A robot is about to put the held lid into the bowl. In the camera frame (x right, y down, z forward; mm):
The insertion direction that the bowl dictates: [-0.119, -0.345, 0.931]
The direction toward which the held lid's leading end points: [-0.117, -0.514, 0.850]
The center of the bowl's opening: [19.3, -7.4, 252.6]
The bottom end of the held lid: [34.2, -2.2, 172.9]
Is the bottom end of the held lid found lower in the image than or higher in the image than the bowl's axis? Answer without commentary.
higher
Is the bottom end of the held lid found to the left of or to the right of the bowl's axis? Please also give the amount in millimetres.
right, 6 mm
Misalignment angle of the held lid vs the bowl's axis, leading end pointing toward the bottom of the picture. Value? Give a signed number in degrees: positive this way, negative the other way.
-11
